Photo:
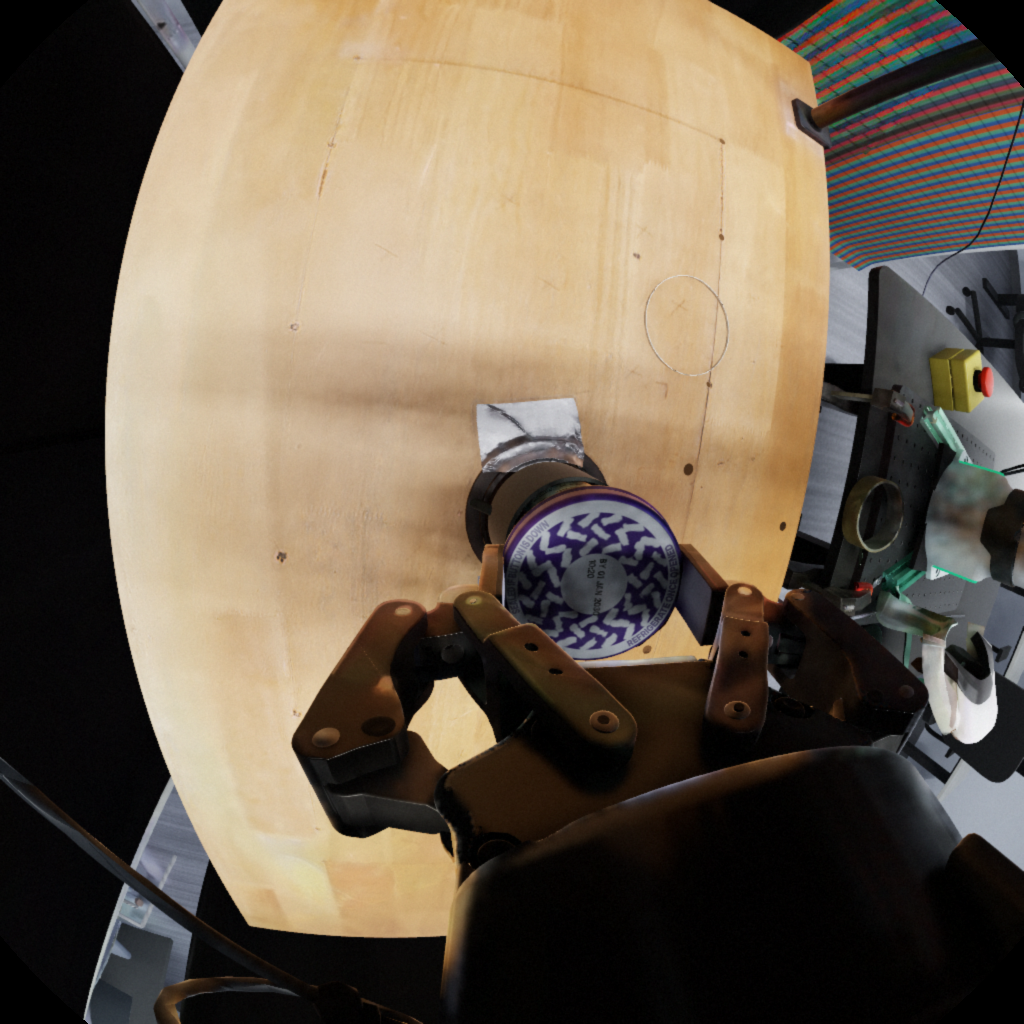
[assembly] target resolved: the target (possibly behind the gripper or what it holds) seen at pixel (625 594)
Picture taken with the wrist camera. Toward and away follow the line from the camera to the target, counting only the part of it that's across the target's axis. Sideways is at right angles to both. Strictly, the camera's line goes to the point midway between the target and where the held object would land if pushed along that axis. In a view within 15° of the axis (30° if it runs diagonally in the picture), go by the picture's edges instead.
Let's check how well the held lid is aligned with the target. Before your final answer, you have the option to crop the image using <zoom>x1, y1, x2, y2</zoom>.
<zoom>390, 290, 780, 680</zoom>
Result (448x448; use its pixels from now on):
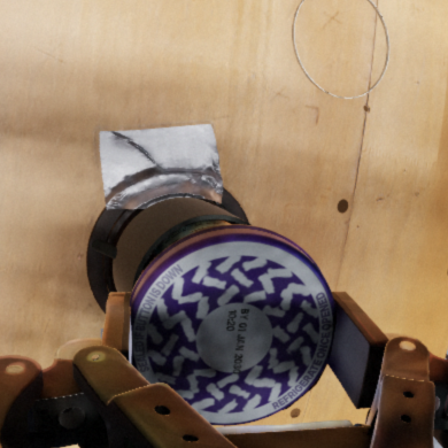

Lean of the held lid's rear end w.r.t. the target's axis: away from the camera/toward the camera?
toward

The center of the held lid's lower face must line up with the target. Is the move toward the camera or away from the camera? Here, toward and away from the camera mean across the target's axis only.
away

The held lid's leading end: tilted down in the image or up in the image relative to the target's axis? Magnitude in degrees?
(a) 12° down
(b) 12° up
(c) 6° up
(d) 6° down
b

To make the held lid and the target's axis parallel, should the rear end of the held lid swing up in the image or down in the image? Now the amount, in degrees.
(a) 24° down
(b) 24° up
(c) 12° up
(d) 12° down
c

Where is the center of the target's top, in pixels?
(270, 350)

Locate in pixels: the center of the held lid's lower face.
(230, 326)

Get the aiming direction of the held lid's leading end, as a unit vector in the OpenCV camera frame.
[0.01, -0.31, 0.95]

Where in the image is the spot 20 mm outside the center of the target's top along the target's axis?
(294, 372)

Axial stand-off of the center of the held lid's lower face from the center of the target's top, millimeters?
21 mm

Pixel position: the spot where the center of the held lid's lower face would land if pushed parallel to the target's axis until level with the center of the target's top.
(208, 305)
